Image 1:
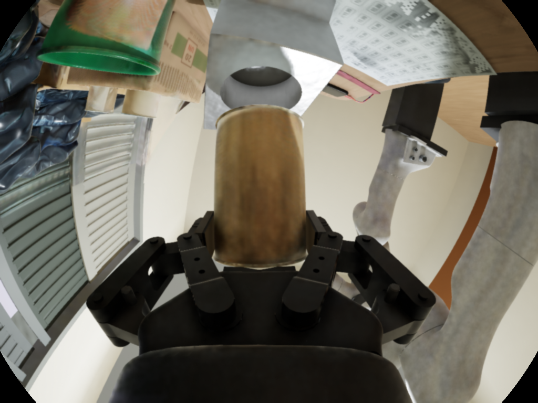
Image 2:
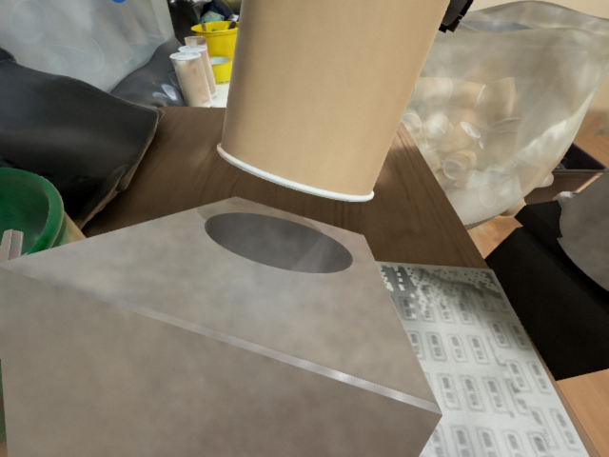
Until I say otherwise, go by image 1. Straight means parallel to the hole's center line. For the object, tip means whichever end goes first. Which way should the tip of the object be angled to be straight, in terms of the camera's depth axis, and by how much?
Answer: Away from the camera, 8°

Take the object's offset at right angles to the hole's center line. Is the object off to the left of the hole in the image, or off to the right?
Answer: It's off to the left.
